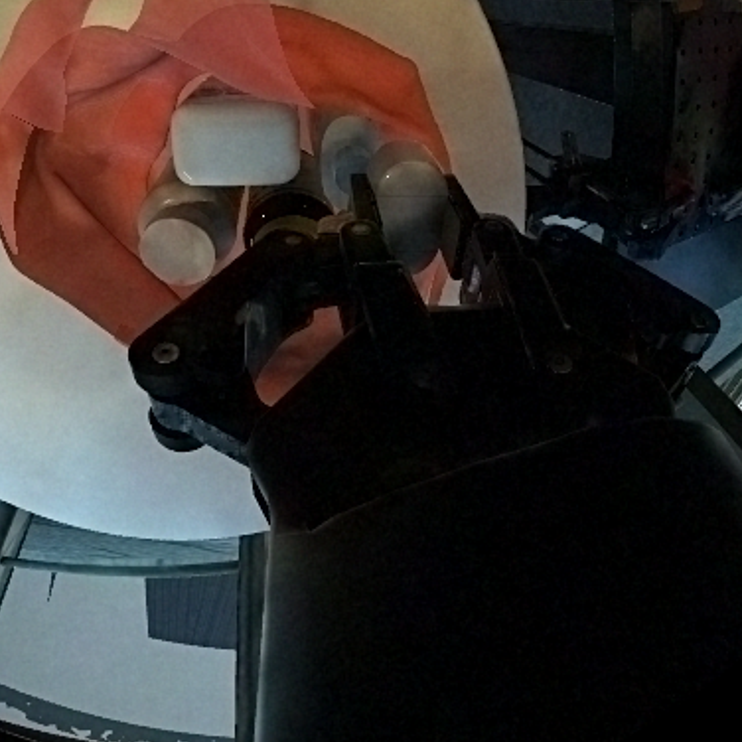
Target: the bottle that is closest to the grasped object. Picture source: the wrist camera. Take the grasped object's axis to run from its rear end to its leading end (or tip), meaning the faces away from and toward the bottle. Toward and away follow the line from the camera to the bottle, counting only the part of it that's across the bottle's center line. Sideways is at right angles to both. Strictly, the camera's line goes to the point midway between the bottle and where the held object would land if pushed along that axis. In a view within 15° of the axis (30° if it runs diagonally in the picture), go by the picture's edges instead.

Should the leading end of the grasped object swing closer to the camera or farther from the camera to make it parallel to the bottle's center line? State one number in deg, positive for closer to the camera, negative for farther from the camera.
-1
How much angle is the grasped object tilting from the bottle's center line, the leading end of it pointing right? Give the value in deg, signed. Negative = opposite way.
+5
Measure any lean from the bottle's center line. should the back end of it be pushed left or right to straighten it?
right
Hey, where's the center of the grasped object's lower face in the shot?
(398, 196)
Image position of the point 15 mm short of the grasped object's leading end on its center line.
(405, 216)
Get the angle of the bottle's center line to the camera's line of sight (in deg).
23
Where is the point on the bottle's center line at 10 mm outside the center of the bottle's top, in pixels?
(360, 185)
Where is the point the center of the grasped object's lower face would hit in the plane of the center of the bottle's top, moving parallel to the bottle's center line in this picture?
(384, 173)
